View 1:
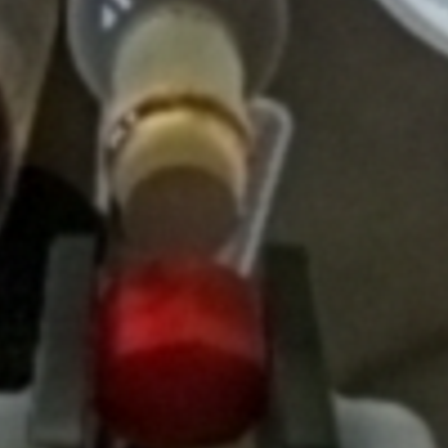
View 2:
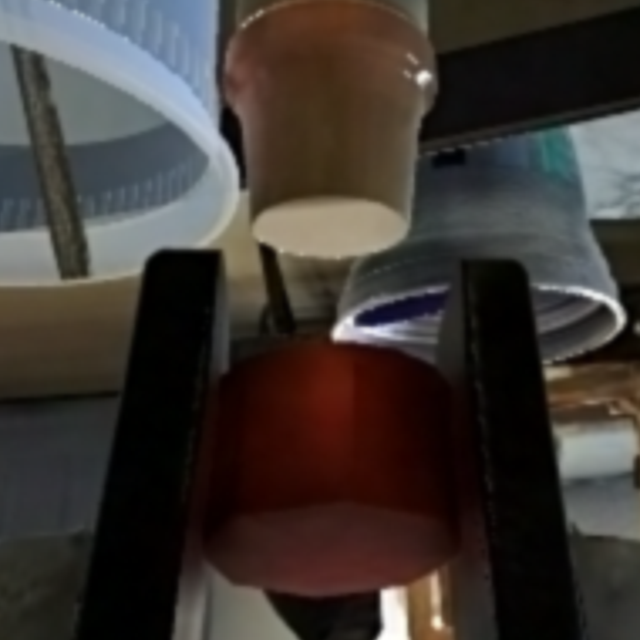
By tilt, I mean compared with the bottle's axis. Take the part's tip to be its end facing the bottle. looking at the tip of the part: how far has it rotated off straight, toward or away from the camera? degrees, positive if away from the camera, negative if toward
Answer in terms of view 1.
-13°
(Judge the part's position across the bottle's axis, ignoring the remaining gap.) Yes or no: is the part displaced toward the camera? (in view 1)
No
